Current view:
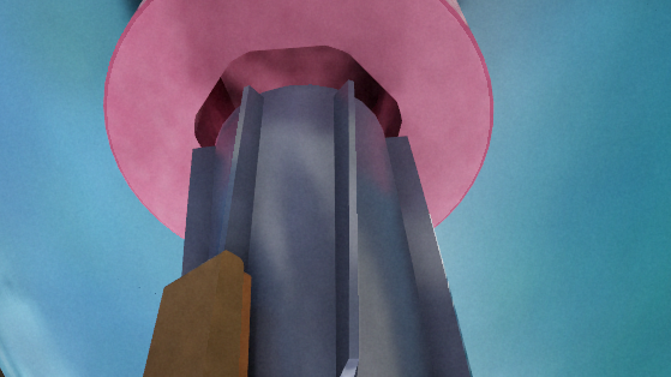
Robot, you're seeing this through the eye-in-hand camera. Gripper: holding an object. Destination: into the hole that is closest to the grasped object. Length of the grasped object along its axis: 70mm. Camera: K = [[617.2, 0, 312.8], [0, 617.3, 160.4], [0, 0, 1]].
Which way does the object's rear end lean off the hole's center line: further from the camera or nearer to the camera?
further

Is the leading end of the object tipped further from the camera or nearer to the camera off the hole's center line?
nearer

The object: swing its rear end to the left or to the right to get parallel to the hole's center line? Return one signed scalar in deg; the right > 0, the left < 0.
-5

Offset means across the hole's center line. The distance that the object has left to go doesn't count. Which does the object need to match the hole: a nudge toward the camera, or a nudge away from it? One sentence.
It needs a nudge away from the camera.

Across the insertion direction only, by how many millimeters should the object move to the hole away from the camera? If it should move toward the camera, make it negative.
+0.7 mm

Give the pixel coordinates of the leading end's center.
[300, 153]

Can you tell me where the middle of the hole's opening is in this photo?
[298, 138]

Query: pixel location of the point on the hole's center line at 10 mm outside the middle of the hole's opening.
[297, 161]

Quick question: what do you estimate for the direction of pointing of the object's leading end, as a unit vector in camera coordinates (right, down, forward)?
[-0.08, -0.69, 0.72]

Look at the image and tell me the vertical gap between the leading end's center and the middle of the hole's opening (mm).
7.5 mm

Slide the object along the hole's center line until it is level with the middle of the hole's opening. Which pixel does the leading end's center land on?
[301, 135]

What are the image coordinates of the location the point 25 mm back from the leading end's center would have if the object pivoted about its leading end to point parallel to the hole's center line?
[297, 224]
